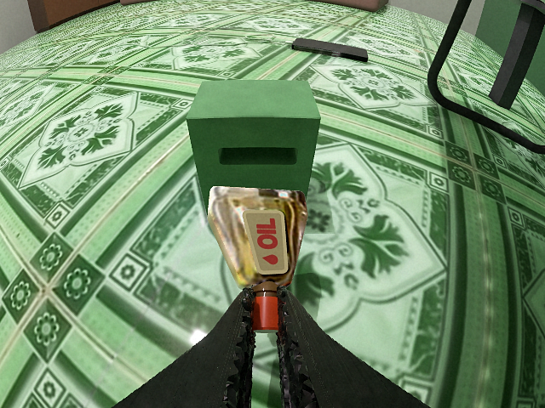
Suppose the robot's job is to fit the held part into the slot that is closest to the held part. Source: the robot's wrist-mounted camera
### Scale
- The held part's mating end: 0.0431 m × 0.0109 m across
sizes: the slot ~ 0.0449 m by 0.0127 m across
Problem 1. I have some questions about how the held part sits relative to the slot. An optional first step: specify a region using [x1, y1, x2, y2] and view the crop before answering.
[100, 88, 420, 408]
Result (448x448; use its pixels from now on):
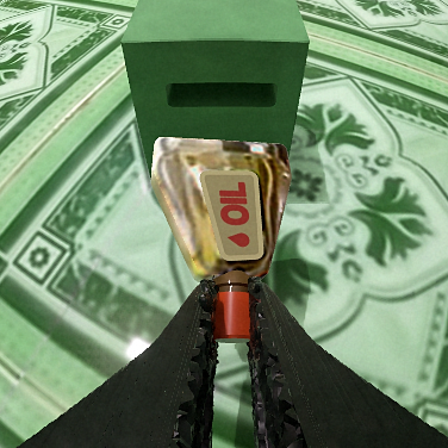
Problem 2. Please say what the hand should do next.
Tilt the held part's back end 5° left and 7° towards the camera, pivoting on its leading end. Roll it 11° counterclockwise, as seen from its back end. Shift the held part 7.9 mm away from the camera. Then push it straight in.
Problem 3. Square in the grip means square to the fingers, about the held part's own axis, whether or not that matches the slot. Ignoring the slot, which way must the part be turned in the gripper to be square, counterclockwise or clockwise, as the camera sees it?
It must be turned counterclockwise in the gripper.
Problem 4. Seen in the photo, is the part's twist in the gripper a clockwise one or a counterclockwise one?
It's a clockwise twist.
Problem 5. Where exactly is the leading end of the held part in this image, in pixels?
[220, 147]
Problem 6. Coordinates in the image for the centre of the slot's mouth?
[221, 94]
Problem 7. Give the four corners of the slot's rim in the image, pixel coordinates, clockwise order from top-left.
[164, 83], [278, 83], [275, 107], [168, 107]
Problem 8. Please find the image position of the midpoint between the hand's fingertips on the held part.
[232, 298]
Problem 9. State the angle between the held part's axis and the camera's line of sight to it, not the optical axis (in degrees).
54°
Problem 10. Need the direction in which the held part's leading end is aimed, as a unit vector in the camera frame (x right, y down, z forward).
[-0.11, -0.83, 0.55]
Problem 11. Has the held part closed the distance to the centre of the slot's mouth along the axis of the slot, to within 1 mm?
no
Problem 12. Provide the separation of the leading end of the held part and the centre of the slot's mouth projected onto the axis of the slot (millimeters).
36.3 mm
